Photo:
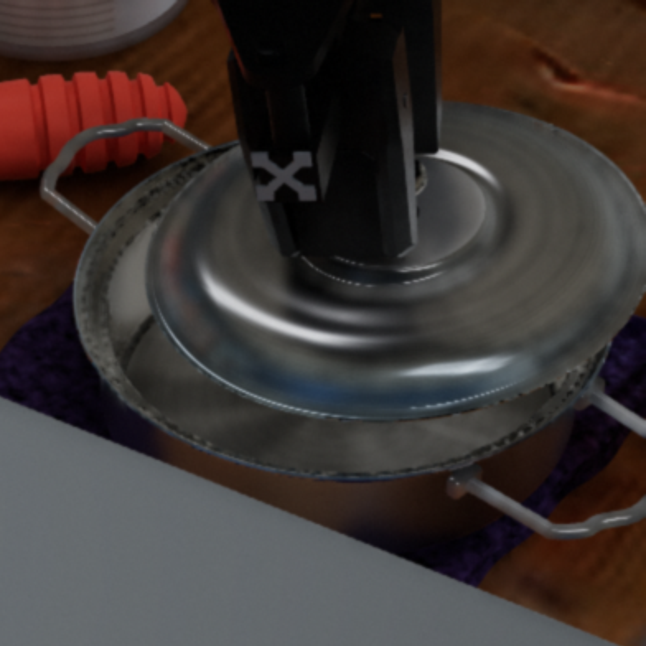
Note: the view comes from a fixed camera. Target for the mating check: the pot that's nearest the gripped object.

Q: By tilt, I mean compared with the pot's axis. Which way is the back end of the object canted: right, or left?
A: It's canted left.
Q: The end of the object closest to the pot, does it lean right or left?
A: It leans right.
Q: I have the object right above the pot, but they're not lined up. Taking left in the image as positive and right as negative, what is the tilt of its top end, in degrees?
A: 6°
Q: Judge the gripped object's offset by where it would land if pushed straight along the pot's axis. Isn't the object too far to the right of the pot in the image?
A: Yes
